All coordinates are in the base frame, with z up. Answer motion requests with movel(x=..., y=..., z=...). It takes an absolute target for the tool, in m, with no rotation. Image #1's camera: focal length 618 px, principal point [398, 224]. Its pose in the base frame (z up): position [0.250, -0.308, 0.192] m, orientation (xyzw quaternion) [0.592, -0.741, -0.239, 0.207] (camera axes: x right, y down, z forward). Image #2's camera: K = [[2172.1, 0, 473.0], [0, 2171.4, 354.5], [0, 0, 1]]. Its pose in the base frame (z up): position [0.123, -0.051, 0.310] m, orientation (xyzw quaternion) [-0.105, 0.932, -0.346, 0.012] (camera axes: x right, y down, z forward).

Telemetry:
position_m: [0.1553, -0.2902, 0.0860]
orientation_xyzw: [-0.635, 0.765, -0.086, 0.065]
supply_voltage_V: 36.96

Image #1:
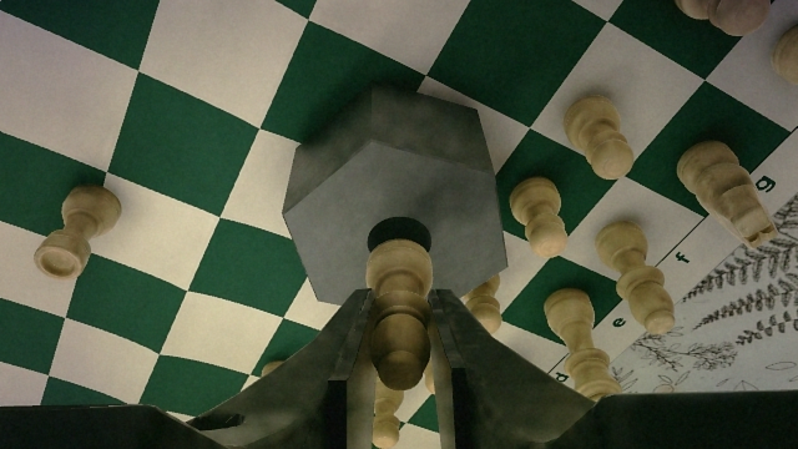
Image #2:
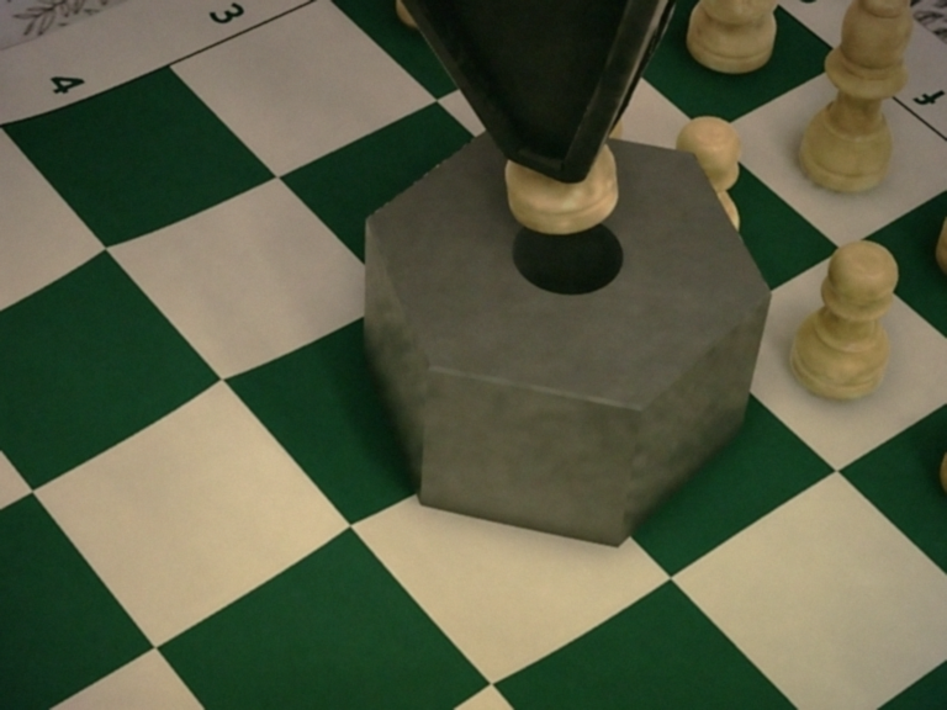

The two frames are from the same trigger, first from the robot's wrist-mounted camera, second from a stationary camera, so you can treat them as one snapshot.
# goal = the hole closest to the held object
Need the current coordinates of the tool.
[0.1553, -0.2902, 0.0860]

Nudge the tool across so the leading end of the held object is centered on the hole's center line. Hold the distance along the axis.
movel(x=0.1536, y=-0.2902, z=0.0860)

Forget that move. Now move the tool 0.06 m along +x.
movel(x=0.2153, y=-0.2902, z=0.0860)

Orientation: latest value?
[-0.635, 0.765, -0.086, 0.065]
